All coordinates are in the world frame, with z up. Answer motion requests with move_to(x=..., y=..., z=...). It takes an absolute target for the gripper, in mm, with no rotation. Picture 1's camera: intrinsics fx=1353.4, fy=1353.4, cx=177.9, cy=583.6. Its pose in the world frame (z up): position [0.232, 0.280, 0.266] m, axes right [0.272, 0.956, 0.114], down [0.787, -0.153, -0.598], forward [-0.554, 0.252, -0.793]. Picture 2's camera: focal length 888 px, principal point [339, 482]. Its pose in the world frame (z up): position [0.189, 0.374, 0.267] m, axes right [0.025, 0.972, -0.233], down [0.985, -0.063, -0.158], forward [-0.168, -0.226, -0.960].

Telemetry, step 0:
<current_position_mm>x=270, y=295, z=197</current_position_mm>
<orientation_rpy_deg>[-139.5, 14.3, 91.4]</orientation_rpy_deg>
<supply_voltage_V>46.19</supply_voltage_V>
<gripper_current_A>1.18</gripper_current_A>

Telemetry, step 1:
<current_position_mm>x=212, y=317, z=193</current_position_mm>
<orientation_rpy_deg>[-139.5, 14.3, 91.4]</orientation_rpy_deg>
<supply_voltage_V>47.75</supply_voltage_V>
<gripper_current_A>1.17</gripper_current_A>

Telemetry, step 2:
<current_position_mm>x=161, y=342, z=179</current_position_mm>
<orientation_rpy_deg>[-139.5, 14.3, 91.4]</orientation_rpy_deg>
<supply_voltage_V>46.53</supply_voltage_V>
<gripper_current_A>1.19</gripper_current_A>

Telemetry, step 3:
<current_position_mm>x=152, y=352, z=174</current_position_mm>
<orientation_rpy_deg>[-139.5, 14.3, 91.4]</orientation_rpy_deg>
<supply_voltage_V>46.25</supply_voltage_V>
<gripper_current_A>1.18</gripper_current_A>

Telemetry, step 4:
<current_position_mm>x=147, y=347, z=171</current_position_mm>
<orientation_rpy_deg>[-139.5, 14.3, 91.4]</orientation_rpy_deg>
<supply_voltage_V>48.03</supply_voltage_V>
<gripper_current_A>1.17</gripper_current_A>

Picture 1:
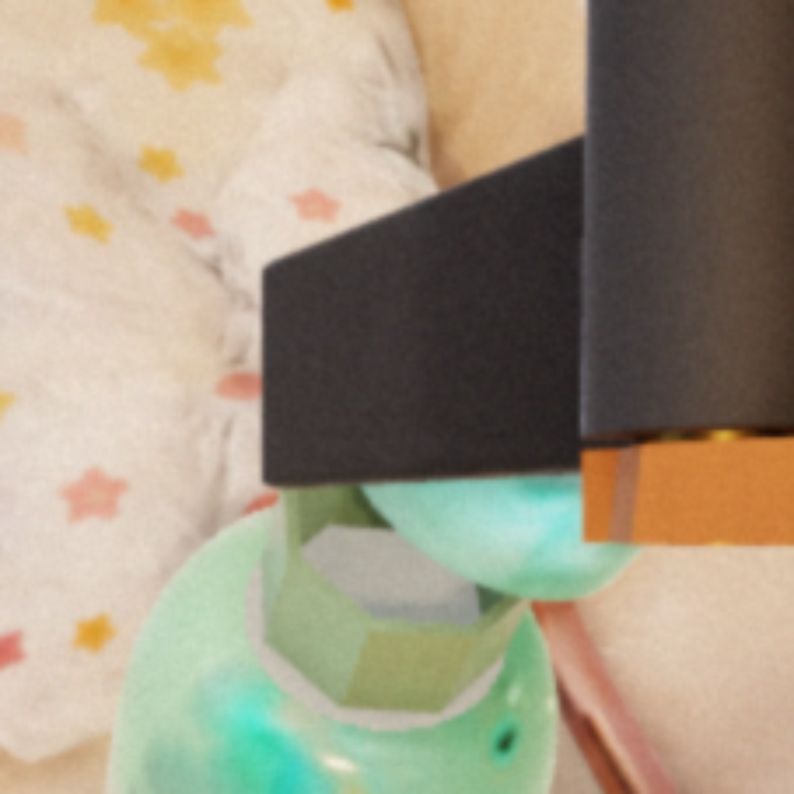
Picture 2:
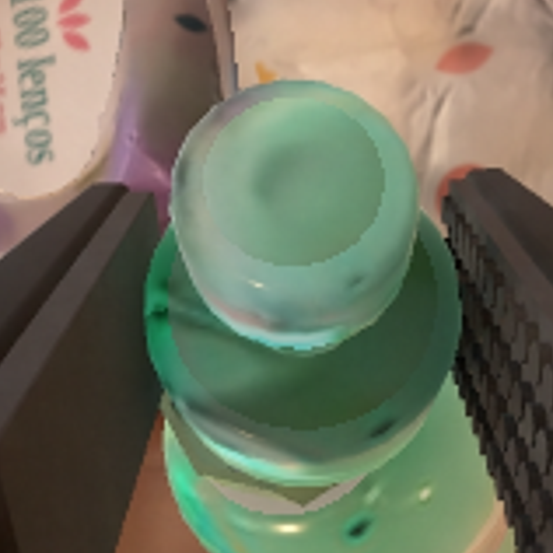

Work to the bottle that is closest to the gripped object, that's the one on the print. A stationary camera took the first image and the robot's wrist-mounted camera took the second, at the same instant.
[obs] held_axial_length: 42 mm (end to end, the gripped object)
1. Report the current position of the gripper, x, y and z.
x=147, y=347, z=171
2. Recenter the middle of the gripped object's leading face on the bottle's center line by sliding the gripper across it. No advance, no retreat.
move_to(x=149, y=339, z=171)
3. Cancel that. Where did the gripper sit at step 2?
x=161, y=342, z=179
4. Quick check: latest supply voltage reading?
48.03 V
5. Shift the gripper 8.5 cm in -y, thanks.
move_to(x=147, y=262, z=171)
